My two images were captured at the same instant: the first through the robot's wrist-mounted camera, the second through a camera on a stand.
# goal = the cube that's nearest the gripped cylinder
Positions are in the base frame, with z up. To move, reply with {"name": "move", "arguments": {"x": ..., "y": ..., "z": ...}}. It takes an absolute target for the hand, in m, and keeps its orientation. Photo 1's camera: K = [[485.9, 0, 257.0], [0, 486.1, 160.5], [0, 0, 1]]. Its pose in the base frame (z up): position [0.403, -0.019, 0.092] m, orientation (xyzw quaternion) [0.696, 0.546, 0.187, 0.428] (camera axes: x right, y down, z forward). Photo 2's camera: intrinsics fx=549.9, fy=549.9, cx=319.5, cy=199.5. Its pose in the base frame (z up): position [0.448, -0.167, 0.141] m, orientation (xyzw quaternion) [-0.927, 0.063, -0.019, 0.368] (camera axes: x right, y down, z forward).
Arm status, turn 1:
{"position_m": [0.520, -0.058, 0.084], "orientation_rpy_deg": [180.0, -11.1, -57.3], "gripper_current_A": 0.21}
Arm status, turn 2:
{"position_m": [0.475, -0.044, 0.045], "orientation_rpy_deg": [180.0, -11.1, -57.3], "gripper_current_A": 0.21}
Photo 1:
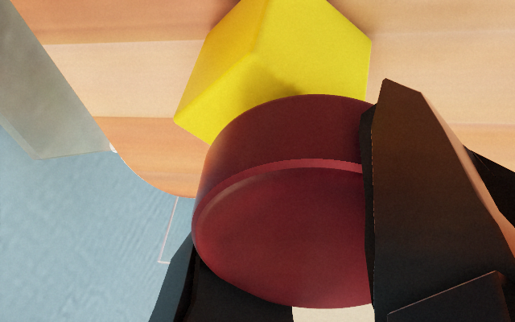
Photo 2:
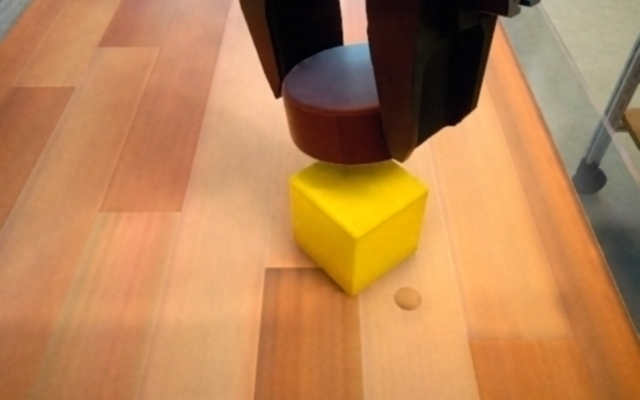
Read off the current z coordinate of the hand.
0.045 m
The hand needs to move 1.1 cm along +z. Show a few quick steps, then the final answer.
Now at [0.475, -0.044, 0.045]
Move by [0.000, 0.000, 0.011]
x: 0.475 + 0.000 = 0.475
y: -0.044 + 0.000 = -0.044
z: 0.045 + 0.011 = 0.056
Answer: {"name": "move", "arguments": {"x": 0.475, "y": -0.044, "z": 0.056}}
